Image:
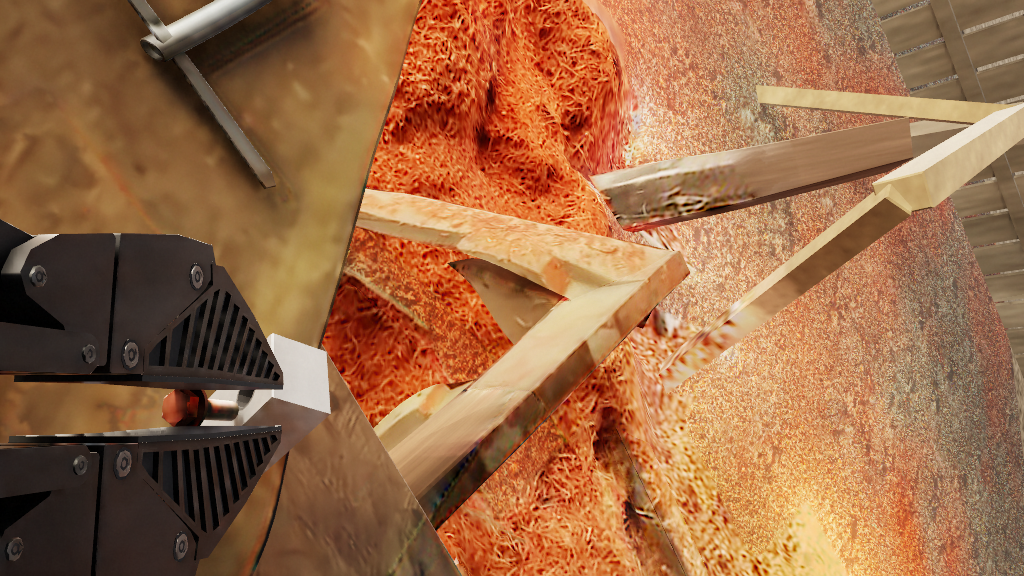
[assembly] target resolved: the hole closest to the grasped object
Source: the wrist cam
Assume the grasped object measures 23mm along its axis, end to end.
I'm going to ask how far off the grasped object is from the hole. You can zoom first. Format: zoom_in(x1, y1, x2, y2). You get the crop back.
zoom_in(140, 320, 290, 470)
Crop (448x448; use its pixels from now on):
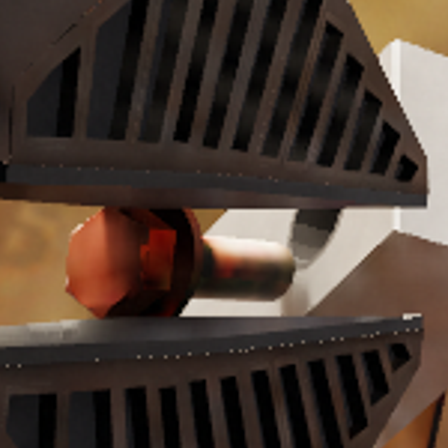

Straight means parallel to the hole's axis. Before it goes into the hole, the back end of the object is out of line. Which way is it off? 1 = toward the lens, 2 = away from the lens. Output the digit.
1

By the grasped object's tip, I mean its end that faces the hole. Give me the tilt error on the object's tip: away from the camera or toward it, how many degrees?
Away from the camera, 27.7°

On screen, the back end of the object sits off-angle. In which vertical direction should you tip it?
Up
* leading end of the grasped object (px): [274, 272]
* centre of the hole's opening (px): [317, 214]
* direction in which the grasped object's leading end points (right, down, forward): [0.35, 0.17, 0.92]
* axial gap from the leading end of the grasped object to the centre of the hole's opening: 3 mm
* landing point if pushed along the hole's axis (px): [300, 279]
